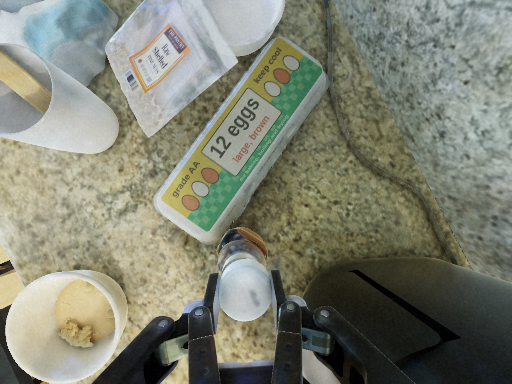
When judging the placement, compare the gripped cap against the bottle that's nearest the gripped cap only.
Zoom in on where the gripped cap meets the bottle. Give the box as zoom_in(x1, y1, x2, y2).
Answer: zoom_in(190, 220, 290, 320)
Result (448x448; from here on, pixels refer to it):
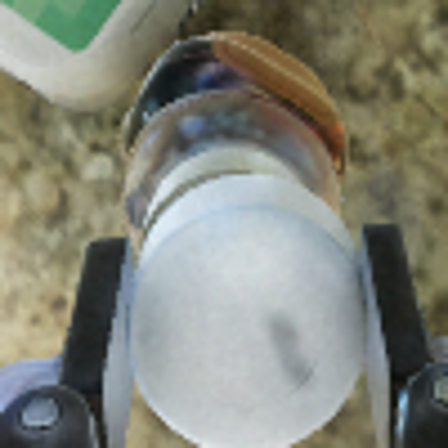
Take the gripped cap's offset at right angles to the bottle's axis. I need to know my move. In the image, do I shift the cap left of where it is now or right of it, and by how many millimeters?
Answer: Left of it, 4 mm
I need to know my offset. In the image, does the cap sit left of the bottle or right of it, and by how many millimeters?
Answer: Right of it, 4 mm
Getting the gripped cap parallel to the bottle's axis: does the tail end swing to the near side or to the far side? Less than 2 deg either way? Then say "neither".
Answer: far side
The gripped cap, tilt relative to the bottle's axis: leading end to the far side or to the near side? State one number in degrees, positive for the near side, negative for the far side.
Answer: -4
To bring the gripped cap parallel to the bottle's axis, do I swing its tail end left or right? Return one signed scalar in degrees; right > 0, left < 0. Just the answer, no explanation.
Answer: 1
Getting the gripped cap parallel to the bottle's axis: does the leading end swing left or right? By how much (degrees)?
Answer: 1 deg left
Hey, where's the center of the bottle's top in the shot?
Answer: (228, 261)
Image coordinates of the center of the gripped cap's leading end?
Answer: (249, 290)
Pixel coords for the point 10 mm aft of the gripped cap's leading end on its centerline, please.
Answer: (248, 309)
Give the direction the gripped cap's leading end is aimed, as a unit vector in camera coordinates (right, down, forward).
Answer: [-0.03, 0.09, 1.00]
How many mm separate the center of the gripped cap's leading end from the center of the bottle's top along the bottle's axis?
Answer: 15 mm
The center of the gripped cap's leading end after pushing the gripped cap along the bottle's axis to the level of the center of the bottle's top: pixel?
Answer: (249, 260)
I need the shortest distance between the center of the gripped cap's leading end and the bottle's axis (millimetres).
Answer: 4
